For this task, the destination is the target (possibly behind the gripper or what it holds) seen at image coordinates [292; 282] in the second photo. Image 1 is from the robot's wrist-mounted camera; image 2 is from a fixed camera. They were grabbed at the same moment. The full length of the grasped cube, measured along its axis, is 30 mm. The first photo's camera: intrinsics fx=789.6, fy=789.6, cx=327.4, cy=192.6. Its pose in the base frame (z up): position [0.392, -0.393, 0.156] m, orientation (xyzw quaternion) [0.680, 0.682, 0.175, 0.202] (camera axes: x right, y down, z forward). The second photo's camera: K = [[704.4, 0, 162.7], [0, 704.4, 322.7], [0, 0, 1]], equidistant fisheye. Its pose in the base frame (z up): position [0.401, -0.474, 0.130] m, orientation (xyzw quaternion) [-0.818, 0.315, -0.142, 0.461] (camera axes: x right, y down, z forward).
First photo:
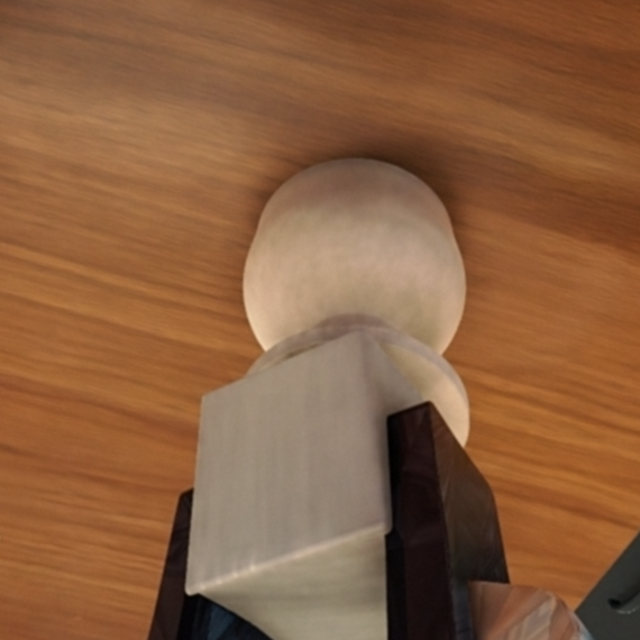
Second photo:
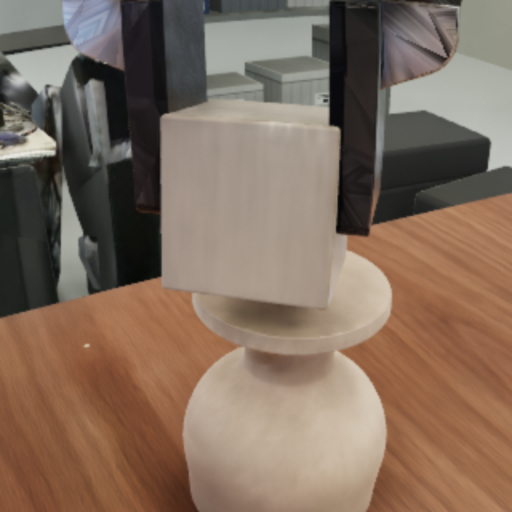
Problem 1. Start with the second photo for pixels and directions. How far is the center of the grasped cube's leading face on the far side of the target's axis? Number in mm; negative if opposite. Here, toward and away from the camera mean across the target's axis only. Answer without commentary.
-12.8

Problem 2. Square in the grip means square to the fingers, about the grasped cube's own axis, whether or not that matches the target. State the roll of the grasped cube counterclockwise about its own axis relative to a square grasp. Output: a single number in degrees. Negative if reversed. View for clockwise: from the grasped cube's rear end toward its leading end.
0

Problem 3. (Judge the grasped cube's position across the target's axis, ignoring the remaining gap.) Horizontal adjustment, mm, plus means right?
6.2 mm

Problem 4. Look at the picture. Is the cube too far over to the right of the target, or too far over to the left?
left

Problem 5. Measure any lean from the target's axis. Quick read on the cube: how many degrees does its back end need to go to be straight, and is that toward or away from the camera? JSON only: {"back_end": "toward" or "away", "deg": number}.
{"back_end": "toward", "deg": 9}

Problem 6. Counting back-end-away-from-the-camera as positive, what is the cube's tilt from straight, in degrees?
9 degrees

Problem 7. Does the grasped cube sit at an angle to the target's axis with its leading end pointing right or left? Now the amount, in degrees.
left, 2 deg

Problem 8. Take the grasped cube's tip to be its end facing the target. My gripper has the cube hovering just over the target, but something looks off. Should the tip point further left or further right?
Further right.
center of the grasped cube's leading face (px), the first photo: (328,409)
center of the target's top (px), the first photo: (351,428)
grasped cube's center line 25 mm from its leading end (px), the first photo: (334,570)
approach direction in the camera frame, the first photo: [0.04, -0.51, 0.86]
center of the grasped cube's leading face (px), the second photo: (260,273)
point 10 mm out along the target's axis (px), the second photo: (294,238)
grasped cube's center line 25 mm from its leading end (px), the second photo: (267,136)
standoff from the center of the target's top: 8.9 mm
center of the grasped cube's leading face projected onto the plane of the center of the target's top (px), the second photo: (260,314)
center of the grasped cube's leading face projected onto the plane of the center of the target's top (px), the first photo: (330,369)

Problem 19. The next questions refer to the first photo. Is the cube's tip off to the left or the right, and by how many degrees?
The left, 4°

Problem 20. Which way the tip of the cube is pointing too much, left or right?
It points too much to the left.

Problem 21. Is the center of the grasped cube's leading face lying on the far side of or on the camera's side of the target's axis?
camera's side

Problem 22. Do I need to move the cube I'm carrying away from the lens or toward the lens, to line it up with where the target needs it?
I need to move it away from the lens.
